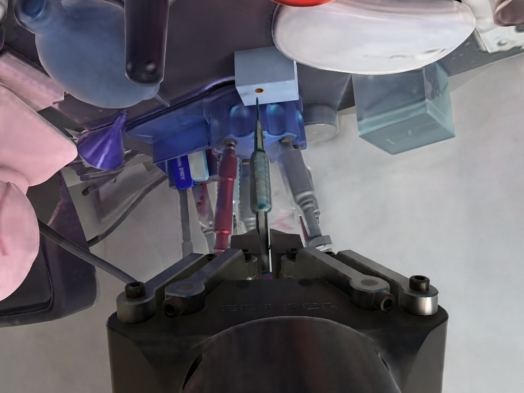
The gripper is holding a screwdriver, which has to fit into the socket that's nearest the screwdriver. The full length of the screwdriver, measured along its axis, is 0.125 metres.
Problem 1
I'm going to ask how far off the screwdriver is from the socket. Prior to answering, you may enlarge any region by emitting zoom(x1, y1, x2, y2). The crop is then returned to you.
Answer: zoom(200, 60, 300, 160)
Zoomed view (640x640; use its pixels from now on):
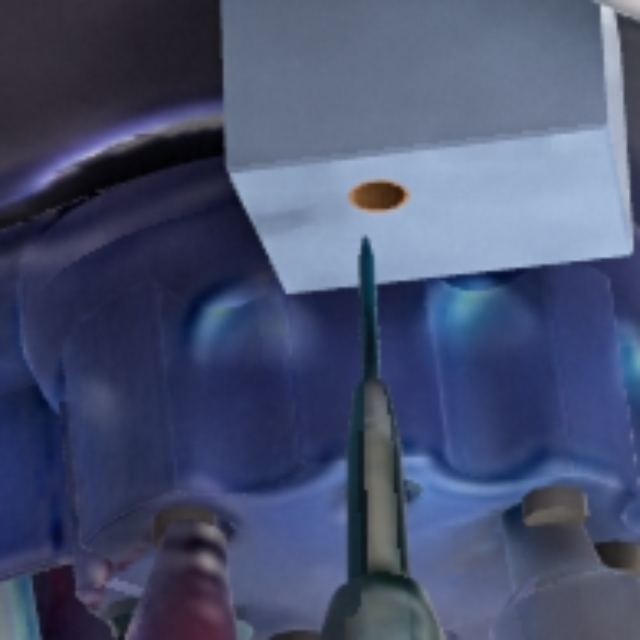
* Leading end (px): (365, 238)
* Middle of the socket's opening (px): (378, 196)
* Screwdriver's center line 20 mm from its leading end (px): (373, 403)
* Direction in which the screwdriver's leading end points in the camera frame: [-0.04, -0.88, 0.48]
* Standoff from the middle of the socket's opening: 4.8 mm
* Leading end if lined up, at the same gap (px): (380, 241)
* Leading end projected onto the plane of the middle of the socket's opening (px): (363, 193)

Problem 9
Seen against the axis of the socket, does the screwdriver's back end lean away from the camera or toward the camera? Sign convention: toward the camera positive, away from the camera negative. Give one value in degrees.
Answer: +15

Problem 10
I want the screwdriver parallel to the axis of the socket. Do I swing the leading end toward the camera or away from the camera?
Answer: Toward
